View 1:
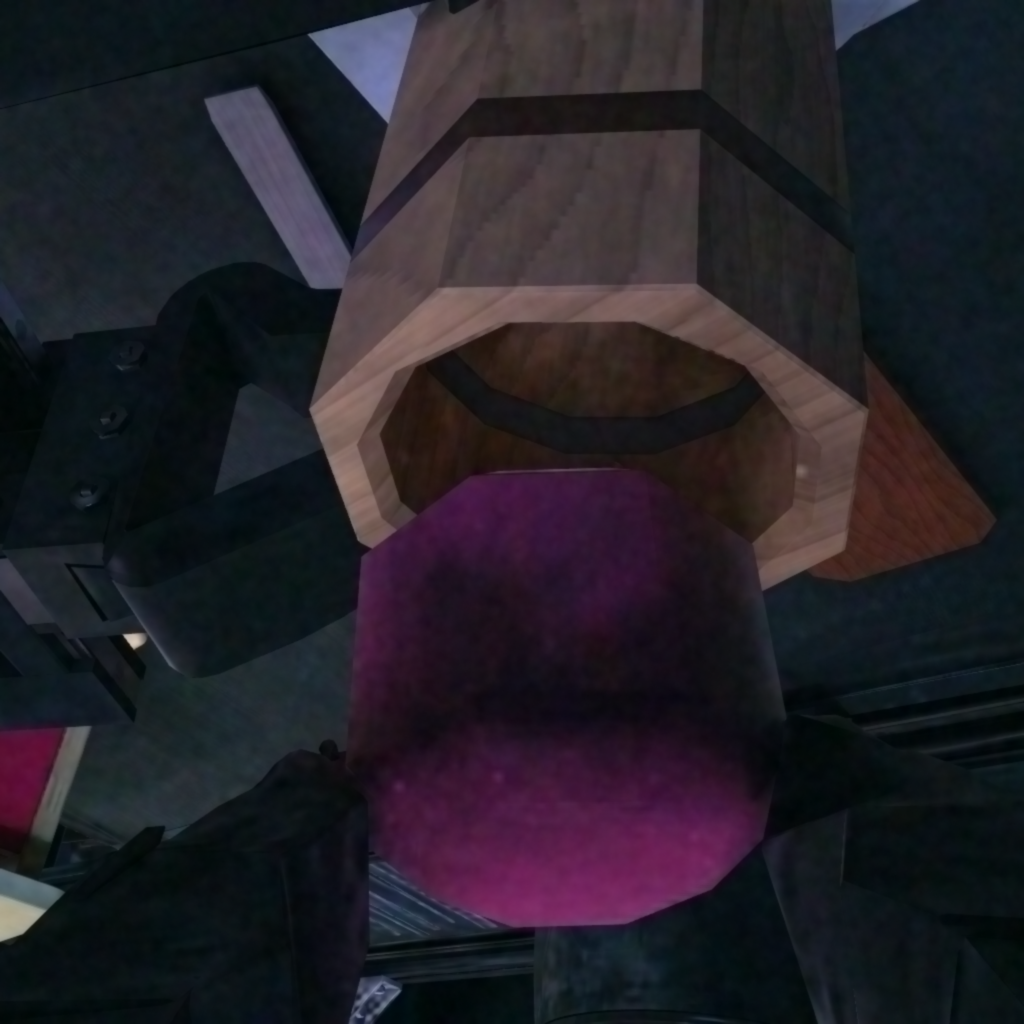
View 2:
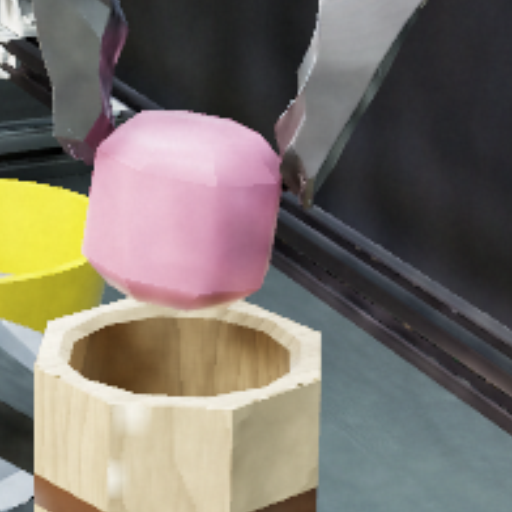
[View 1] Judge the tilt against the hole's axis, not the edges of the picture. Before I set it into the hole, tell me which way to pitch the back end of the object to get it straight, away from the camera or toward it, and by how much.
Away from the camera by 5°

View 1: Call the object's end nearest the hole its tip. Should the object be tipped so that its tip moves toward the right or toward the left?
Its tip should move toward the right.

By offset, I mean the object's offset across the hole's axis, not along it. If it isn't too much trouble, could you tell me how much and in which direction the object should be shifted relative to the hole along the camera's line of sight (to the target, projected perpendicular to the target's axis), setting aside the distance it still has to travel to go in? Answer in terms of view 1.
2.1 mm away from the camera

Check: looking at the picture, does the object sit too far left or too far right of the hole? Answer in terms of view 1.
Too far left

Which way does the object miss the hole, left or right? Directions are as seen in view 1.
left

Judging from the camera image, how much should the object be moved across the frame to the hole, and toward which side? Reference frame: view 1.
2.0 mm toward the right
